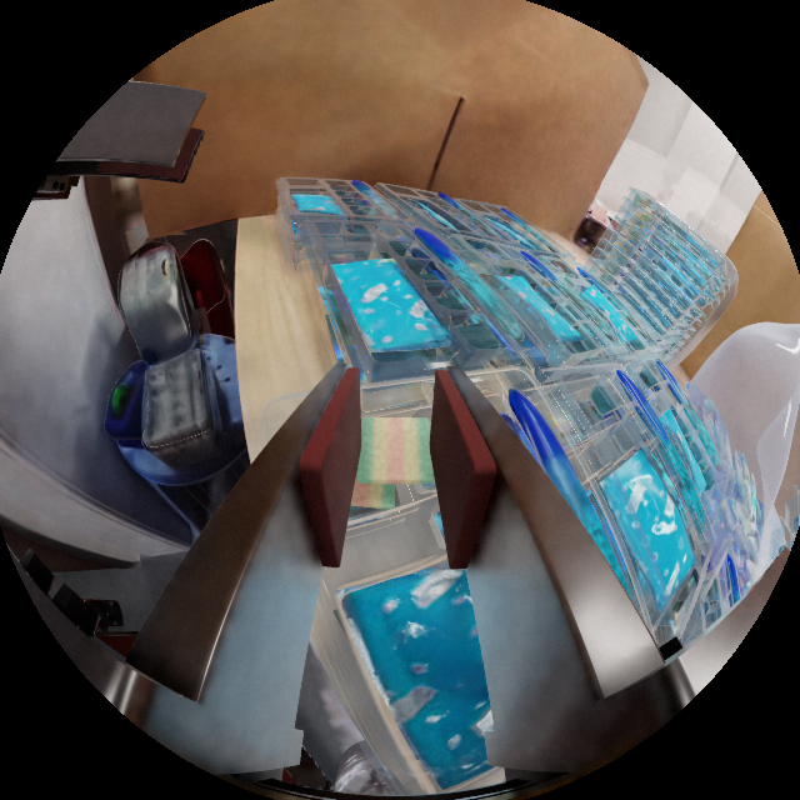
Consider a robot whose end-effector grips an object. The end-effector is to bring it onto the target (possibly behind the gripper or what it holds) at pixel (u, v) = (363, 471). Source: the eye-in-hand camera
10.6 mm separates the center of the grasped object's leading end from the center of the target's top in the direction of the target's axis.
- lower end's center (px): [395, 451]
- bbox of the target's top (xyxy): [325, 436, 397, 508]
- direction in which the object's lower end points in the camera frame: [-0.04, 0.69, 0.73]
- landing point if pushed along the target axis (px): [388, 465]
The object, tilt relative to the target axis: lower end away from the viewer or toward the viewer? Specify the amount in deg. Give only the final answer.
toward, 3 deg
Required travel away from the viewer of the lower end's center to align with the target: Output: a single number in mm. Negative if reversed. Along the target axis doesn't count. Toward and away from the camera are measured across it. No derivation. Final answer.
-5.2
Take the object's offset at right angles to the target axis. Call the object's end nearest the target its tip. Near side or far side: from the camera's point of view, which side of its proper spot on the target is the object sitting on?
Far side
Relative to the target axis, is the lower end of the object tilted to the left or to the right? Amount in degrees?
right, 13 deg
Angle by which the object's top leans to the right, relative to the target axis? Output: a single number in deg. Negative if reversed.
-13
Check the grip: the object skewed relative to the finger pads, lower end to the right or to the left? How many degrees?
Hard to tell from this view: somewhere between 18 deg left and 11 deg right. A closer look or another angle would help.
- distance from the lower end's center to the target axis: 8.2 mm
